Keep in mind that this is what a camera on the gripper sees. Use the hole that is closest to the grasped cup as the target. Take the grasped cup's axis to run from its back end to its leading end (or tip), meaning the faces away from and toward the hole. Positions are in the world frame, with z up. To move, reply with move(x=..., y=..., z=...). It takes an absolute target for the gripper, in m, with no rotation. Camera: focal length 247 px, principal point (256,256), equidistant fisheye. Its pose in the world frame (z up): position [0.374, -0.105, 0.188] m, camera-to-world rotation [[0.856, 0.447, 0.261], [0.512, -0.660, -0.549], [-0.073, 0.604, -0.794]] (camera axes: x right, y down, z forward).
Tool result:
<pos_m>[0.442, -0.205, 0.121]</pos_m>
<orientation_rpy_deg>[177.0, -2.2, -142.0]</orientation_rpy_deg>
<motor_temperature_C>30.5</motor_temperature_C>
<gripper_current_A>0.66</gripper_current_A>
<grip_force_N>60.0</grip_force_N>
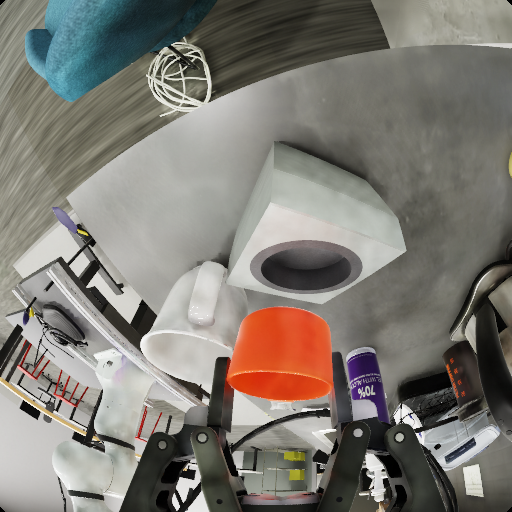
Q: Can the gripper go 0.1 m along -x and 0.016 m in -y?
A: move(x=0.342, y=-0.221, z=0.121)
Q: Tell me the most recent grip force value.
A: 60.0 N
